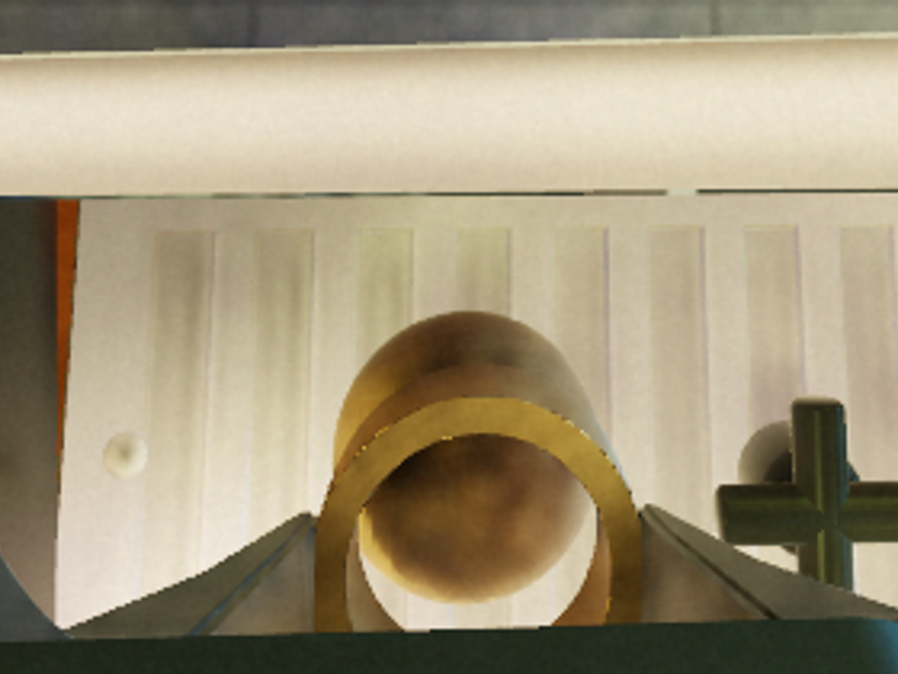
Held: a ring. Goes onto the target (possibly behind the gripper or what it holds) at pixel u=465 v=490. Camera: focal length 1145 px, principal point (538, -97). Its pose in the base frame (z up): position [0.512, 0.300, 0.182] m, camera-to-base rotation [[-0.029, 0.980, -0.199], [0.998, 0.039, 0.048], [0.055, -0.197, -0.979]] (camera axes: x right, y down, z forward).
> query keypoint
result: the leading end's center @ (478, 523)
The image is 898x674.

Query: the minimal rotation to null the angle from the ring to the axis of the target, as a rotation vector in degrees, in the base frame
[0, -3, 0]
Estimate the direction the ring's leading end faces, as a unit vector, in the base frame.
[-0.06, -0.01, -1.00]
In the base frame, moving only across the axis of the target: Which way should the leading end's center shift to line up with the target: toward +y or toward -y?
-y
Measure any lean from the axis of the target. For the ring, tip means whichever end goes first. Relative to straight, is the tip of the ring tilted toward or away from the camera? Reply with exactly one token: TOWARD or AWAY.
TOWARD
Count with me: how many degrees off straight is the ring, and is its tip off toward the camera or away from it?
3 degrees, toward the camera.
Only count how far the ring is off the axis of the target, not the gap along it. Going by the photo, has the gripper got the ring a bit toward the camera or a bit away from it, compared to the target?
A bit away from the camera, 3 mm.
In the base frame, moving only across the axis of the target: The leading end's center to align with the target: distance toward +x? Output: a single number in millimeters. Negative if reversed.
-3
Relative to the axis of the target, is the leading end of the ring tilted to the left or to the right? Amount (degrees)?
0°
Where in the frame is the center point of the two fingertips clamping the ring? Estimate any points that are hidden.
(470, 537)
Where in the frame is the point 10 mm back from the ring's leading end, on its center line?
(478, 555)
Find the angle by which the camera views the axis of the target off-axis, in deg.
16
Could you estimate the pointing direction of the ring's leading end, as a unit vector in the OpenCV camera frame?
[-0.06, 0.14, 0.99]
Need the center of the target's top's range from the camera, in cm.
17.6 cm
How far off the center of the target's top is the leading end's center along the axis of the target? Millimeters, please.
2 mm
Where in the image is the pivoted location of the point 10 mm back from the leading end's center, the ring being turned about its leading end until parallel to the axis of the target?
(478, 550)
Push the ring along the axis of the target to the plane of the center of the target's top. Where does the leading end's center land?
(478, 517)
